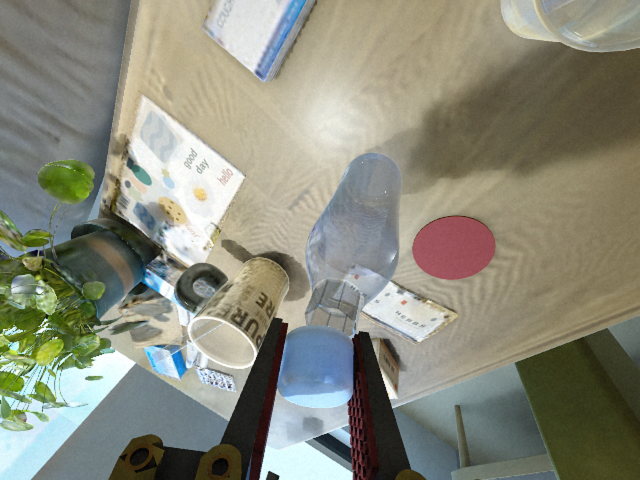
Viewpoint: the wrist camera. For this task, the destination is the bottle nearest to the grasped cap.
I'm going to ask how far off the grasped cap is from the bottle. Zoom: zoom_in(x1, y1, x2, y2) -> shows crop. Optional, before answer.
zoom_in(260, 300, 410, 450)
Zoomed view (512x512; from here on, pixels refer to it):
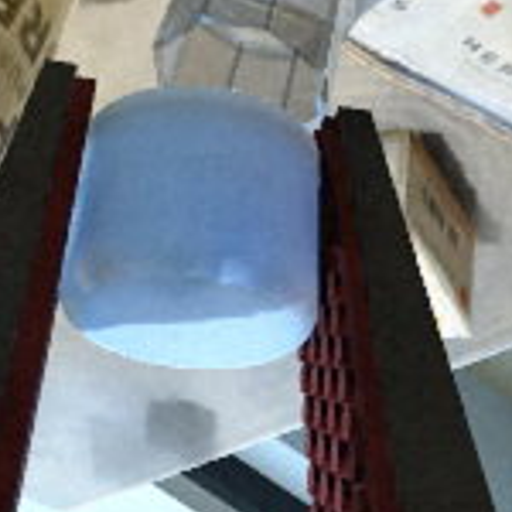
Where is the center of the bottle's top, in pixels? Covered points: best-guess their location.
(239, 83)
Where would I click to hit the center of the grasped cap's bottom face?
(200, 147)
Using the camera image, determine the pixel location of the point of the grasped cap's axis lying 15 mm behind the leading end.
(191, 259)
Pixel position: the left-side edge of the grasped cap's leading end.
(84, 129)
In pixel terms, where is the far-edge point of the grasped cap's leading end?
(182, 202)
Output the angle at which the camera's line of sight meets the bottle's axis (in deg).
50°
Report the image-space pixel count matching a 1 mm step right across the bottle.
7.1
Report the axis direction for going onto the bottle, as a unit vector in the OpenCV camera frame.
[0.26, -0.51, 0.82]
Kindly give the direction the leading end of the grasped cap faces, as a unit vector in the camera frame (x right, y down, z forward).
[0.07, -0.64, 0.77]
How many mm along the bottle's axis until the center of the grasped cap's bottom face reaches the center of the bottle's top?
9.0 mm
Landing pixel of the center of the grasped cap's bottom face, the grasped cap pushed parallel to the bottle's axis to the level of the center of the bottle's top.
(216, 96)
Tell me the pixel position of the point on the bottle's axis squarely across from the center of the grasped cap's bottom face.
(223, 134)
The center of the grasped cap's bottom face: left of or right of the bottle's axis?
Left
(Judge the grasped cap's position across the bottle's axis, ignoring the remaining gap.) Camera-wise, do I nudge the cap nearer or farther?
nearer
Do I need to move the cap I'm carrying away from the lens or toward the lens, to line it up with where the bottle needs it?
I need to move it toward the lens.
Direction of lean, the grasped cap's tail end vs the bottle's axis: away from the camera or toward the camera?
Away
